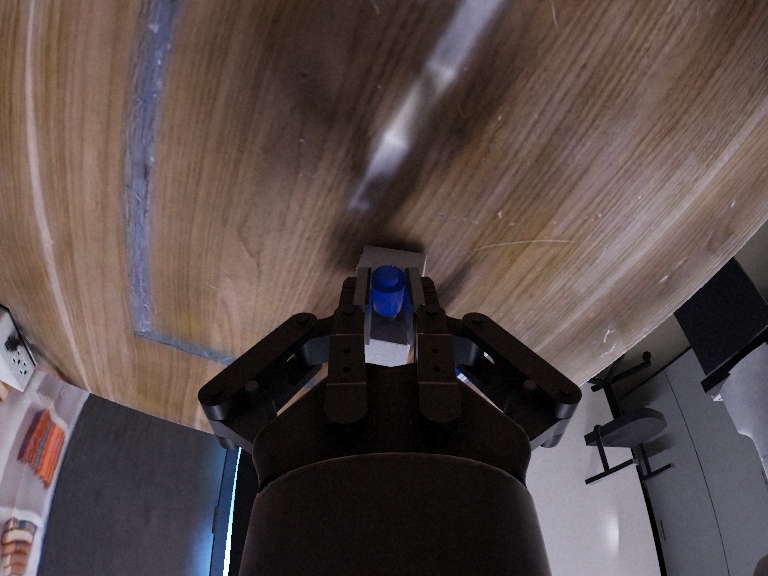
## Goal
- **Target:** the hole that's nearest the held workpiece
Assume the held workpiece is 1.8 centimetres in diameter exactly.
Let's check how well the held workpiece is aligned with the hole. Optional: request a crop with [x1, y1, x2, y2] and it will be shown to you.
[330, 240, 440, 350]
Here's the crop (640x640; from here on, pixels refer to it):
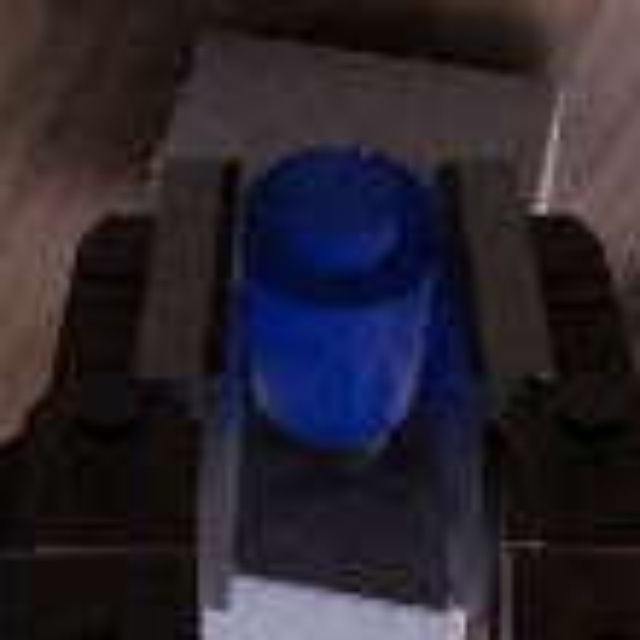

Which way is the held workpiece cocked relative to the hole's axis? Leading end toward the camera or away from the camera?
away

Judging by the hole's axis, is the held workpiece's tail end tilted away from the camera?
no

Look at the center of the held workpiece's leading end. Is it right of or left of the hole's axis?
right

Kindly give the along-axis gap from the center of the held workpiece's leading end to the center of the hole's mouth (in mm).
3 mm

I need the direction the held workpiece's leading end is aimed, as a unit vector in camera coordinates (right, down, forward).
[-0.01, 0.59, 0.81]

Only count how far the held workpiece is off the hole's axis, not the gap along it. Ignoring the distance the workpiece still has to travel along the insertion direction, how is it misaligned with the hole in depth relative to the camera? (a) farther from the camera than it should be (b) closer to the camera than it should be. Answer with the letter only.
a

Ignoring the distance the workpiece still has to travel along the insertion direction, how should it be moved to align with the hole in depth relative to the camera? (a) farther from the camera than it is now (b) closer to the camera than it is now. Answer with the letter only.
b

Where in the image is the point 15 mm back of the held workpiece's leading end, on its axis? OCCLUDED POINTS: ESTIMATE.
[338, 285]

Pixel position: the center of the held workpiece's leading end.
[335, 379]

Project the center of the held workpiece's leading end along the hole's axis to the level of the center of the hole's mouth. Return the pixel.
[334, 402]

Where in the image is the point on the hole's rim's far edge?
[283, 338]
